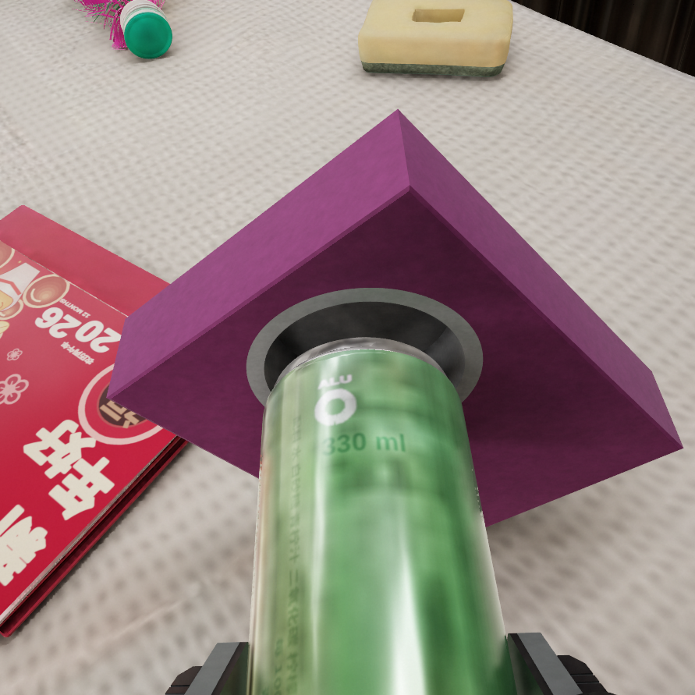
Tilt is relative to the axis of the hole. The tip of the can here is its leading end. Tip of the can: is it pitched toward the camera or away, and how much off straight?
Away, 3°

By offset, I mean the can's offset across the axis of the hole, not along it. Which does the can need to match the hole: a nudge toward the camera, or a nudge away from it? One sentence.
It needs a nudge toward the camera.

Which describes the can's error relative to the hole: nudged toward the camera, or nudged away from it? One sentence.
It's nudged away from the camera.

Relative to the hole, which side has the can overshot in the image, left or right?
Left

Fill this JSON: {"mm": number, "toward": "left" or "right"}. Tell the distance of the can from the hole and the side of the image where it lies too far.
{"mm": 1, "toward": "left"}
